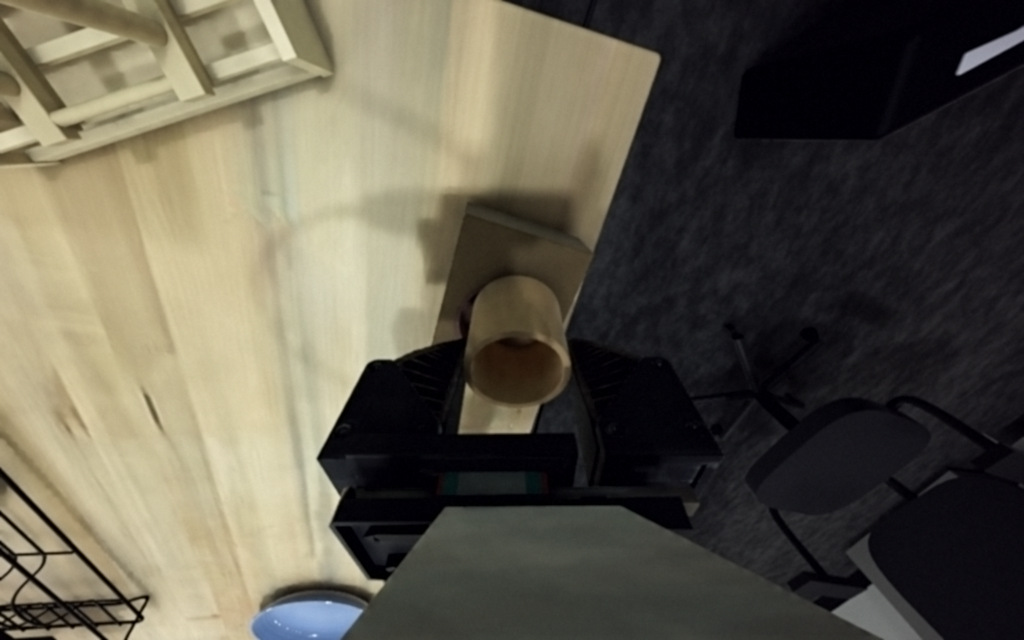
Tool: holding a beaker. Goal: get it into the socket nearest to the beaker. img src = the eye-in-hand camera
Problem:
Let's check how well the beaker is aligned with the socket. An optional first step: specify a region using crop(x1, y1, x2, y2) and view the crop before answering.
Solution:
crop(360, 210, 580, 430)
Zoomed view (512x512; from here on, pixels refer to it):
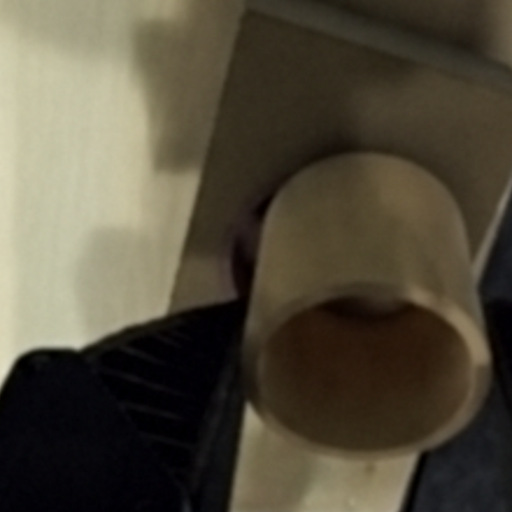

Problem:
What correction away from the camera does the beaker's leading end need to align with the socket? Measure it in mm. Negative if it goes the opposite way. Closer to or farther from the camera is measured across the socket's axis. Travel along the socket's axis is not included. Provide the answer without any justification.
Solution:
10

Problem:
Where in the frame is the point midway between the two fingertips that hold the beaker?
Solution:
(364, 291)

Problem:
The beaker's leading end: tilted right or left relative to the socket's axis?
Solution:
right

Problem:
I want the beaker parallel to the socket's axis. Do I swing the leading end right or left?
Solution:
left

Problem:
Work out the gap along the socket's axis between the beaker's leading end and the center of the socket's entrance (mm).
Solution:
5

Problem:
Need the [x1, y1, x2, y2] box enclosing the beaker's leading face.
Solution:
[263, 152, 463, 316]

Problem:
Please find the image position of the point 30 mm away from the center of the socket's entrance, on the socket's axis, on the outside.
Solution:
(335, 323)

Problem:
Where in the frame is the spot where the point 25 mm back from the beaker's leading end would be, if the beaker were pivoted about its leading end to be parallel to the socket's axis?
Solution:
(372, 284)

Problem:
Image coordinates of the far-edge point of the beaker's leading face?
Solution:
(374, 316)

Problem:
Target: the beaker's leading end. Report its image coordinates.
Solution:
(363, 240)

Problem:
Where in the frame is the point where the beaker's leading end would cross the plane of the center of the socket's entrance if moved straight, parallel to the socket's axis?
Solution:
(362, 232)

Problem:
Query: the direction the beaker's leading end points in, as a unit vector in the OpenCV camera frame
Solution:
[0.00, -0.59, 0.81]

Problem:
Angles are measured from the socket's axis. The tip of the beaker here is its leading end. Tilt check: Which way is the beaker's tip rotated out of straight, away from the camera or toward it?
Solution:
The tip is rotated 6.2° toward the camera.

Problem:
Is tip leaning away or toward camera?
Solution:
toward

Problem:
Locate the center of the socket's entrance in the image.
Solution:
(329, 268)

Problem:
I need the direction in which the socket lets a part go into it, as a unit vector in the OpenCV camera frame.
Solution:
[-0.08, -0.48, 0.87]

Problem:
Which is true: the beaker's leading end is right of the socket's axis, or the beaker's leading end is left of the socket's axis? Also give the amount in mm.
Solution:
11 mm right

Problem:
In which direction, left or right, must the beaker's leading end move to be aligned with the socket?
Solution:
left

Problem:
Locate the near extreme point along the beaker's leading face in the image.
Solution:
(350, 152)
